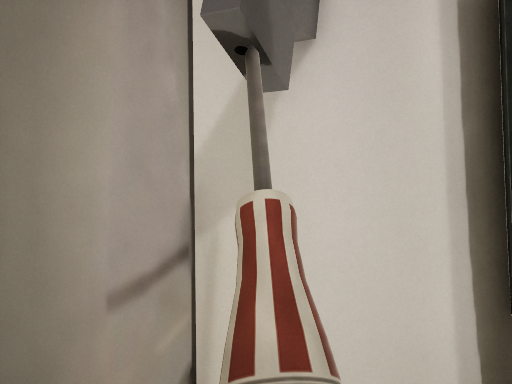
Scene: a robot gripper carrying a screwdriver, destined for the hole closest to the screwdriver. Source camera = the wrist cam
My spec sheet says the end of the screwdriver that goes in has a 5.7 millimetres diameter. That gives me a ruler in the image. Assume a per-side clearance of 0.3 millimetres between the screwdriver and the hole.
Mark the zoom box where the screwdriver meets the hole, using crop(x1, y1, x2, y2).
crop(200, 0, 330, 130)
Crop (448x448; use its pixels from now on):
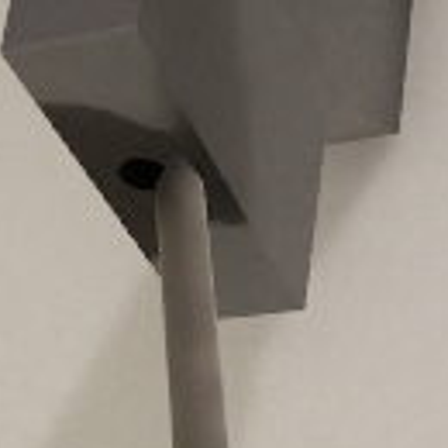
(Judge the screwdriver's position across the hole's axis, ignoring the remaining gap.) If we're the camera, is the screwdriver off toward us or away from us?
toward us
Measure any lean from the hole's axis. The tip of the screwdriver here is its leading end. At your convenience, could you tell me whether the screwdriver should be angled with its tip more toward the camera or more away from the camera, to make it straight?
Toward
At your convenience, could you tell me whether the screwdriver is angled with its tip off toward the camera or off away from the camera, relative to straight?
Away
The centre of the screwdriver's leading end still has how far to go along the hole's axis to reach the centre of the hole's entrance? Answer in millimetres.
1 mm
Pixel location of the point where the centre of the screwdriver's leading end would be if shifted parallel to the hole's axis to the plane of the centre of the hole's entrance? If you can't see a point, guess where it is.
(176, 146)
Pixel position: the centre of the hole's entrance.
(144, 174)
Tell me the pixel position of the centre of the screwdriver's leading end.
(176, 151)
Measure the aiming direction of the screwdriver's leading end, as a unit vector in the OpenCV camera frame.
[-0.05, -0.81, 0.59]
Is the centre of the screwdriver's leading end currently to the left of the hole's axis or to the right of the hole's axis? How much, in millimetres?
right, 3 mm
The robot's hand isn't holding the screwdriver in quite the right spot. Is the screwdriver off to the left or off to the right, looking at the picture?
It's off to the right.
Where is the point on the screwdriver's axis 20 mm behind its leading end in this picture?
(184, 264)
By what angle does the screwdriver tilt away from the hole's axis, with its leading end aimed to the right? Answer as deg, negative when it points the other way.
-7.8
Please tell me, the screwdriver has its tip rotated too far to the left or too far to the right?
Too far to the left.
